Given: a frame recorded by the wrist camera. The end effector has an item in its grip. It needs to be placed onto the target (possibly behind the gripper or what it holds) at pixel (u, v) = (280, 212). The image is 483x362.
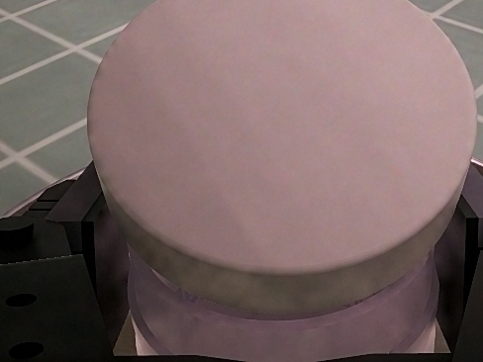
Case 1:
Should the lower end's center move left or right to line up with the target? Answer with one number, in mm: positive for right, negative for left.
-0.5
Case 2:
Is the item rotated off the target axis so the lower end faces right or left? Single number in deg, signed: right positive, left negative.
-1
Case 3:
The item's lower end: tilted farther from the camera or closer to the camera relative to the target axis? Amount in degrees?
Farther, 21°
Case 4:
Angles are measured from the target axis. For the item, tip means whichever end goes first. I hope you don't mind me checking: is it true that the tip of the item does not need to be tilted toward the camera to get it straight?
No
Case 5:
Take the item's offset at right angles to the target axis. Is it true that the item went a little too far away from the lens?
Yes
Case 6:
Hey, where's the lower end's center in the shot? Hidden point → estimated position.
(282, 143)
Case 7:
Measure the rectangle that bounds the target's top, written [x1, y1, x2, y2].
[127, 128, 436, 328]
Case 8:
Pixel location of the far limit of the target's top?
(278, 127)
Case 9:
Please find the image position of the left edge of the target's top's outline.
(126, 217)
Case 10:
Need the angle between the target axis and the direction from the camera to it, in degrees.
51°
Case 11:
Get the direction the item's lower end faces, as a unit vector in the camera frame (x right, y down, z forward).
[0.00, 0.64, 0.77]
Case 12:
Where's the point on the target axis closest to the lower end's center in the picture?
(279, 160)
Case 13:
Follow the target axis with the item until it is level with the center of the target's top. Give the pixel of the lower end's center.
(283, 194)
